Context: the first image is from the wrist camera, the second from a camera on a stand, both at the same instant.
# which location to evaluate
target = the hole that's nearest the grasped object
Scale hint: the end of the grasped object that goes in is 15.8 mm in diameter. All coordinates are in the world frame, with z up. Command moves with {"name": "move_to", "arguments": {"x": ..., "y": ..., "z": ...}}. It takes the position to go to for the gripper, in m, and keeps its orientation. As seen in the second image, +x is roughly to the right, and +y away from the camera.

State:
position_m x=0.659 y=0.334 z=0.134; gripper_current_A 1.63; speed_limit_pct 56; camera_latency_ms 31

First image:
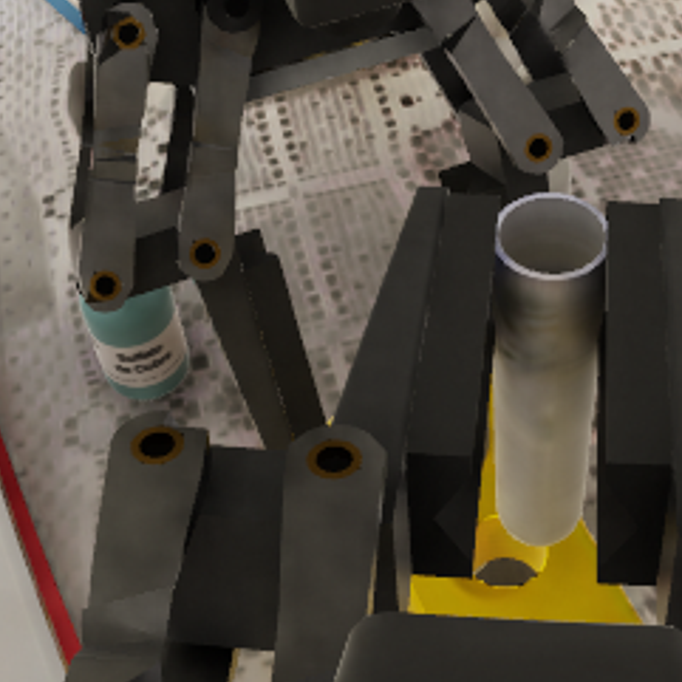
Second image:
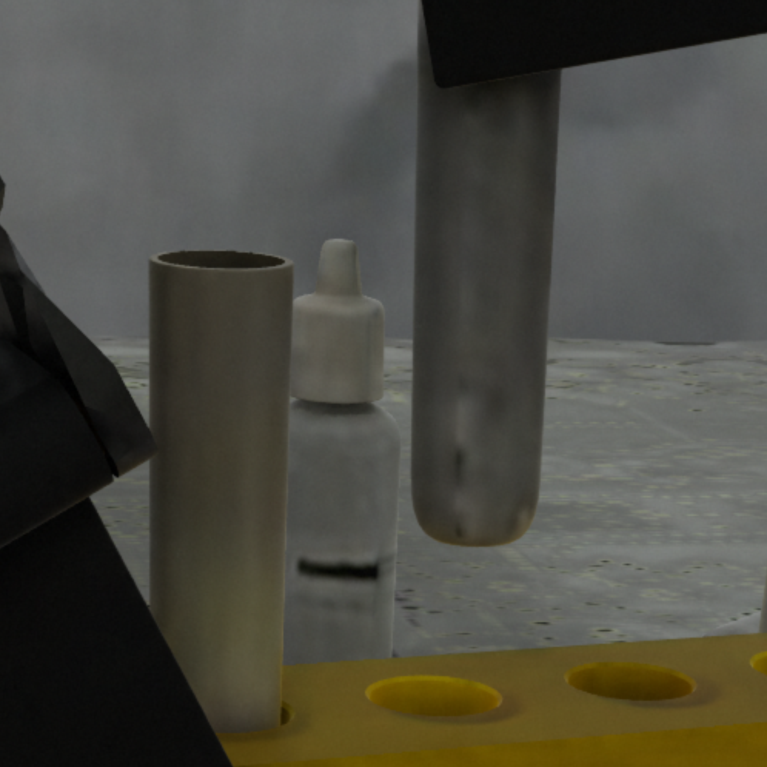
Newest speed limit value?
56%
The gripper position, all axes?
x=0.659 y=0.334 z=0.134
